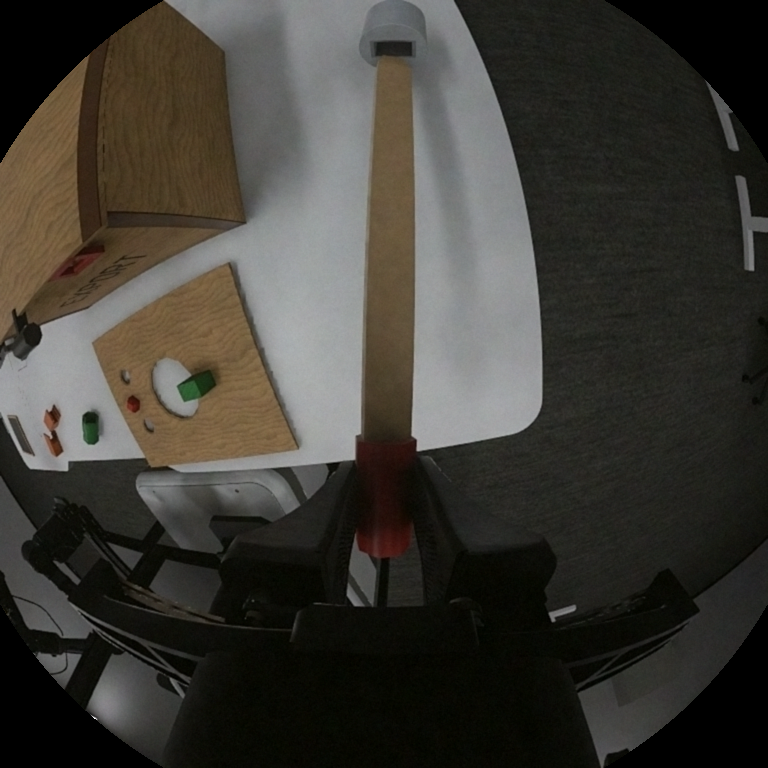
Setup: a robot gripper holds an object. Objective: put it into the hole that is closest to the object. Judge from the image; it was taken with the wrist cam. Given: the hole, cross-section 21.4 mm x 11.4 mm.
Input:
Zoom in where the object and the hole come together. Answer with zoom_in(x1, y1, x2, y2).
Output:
zoom_in(350, 10, 460, 120)
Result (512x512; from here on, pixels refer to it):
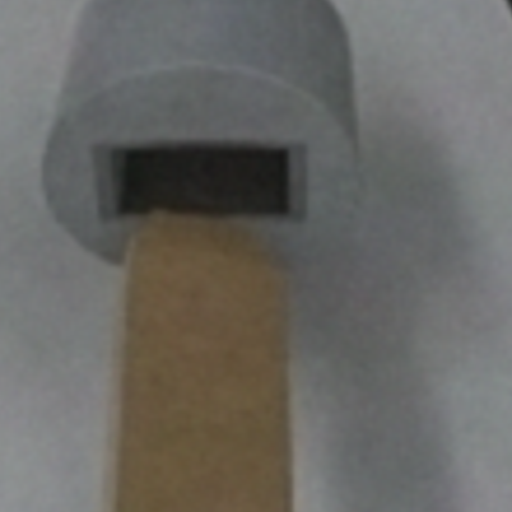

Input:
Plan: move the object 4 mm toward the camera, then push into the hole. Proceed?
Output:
Not yet. Roll the object 16° counterclockwise, as seen from its back end. Then make that move, and push it straight in.

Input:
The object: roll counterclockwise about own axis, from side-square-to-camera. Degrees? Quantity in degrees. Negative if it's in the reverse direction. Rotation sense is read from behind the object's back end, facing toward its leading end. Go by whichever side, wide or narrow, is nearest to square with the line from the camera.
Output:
-13

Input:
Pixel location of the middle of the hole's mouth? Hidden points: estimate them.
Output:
(200, 181)

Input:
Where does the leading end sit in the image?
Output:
(200, 223)

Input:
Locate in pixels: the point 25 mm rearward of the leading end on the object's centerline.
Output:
(199, 326)

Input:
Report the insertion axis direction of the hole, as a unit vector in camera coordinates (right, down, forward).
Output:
[0.05, -1.00, -0.06]

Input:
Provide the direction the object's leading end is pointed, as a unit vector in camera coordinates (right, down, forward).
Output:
[0.02, -1.00, -0.07]

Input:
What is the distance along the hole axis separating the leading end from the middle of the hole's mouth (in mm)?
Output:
6

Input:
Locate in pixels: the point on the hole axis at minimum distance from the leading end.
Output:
(199, 200)

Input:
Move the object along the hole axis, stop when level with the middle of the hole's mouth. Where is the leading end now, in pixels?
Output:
(202, 203)

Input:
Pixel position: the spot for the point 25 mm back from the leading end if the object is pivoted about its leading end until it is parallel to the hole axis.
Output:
(193, 325)

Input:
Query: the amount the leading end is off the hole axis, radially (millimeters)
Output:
4
